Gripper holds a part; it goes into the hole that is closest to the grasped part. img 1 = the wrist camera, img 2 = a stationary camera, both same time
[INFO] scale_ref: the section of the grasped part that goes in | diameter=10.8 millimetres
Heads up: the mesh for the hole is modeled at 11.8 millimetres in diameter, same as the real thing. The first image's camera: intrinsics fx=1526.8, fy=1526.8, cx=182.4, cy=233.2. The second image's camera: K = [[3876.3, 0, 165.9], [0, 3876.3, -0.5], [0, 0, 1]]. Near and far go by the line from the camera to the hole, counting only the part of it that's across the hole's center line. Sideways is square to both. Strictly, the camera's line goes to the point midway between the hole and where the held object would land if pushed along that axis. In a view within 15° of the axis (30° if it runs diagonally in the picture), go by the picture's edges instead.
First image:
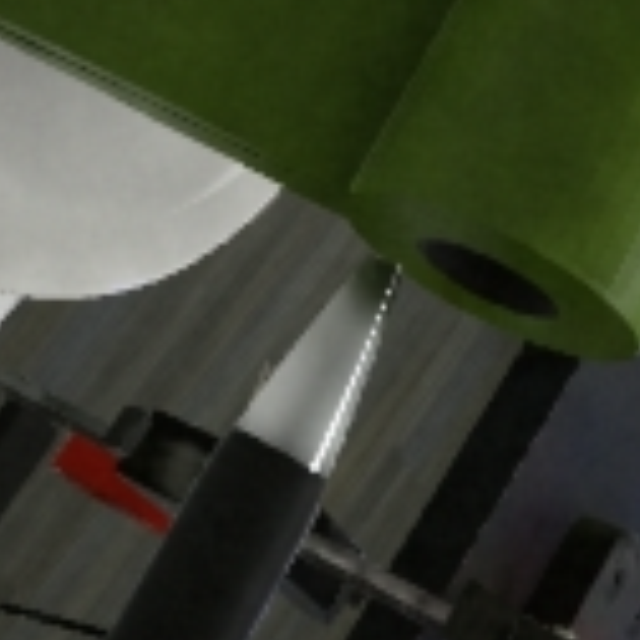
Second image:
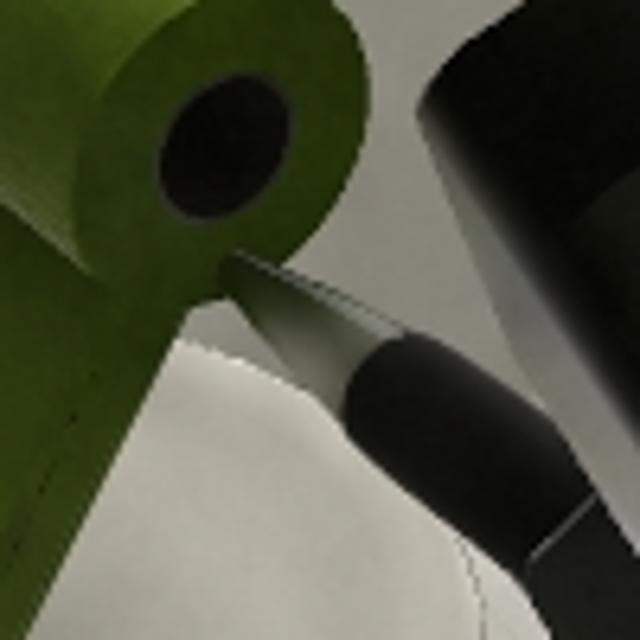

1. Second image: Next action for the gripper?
Tilt the part's tail end 4° closer to the camera, pivoting on its leading end. Move the part 6.9 mm up in the image and 6.8 mm closer to the camera. Then push it straight in.
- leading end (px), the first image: [385, 264]
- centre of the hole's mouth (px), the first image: [486, 278]
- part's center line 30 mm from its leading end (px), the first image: [217, 566]
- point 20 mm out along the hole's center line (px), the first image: [373, 487]
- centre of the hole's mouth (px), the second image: [225, 147]
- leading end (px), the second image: [232, 267]
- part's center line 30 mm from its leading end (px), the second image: [488, 462]
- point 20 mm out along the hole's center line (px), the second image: [381, 265]
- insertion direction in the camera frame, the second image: [-0.55, -0.40, 0.73]
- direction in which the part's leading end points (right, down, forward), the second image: [-0.60, -0.42, 0.69]
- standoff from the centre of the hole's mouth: 1.7 mm
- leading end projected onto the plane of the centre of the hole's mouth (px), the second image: [219, 257]
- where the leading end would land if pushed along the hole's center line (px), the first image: [394, 247]
